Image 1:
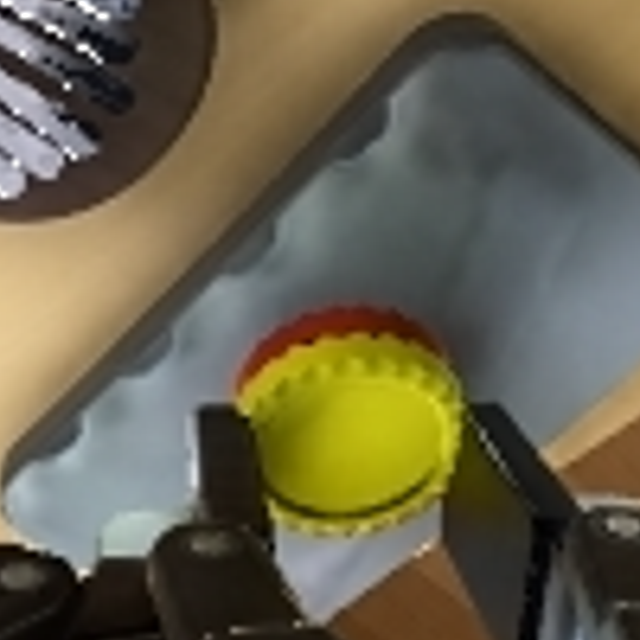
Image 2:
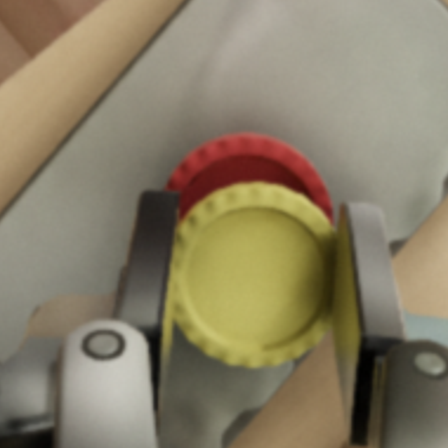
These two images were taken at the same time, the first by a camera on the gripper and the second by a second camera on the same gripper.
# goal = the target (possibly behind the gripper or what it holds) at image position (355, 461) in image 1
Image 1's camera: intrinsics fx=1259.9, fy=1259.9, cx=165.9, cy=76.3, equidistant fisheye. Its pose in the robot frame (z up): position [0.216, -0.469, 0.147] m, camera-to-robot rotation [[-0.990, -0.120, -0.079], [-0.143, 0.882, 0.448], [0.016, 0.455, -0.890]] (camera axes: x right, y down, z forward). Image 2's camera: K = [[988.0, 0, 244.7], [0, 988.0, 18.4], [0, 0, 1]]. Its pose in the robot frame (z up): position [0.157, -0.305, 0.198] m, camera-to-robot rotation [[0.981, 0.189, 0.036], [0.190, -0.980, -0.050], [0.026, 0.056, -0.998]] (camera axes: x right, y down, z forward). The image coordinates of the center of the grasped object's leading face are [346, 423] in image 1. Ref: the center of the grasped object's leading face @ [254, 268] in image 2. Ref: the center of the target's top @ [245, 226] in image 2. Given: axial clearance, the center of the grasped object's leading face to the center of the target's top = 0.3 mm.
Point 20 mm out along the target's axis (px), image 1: [375, 570]
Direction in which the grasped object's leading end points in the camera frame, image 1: [-0.02, -0.45, 0.89]
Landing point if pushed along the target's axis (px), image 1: [346, 422]
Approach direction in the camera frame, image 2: [-0.03, -0.06, 1.00]
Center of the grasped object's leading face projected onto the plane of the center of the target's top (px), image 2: [254, 268]
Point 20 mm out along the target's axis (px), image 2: [249, 259]

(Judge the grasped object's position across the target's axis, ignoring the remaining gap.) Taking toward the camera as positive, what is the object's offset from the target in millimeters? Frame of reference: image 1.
8 mm

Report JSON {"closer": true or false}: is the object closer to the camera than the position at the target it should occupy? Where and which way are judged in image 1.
{"closer": true}
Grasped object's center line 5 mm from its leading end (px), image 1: [351, 448]
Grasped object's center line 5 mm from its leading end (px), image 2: [255, 277]
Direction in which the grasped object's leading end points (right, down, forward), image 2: [-0.02, -0.07, 1.00]
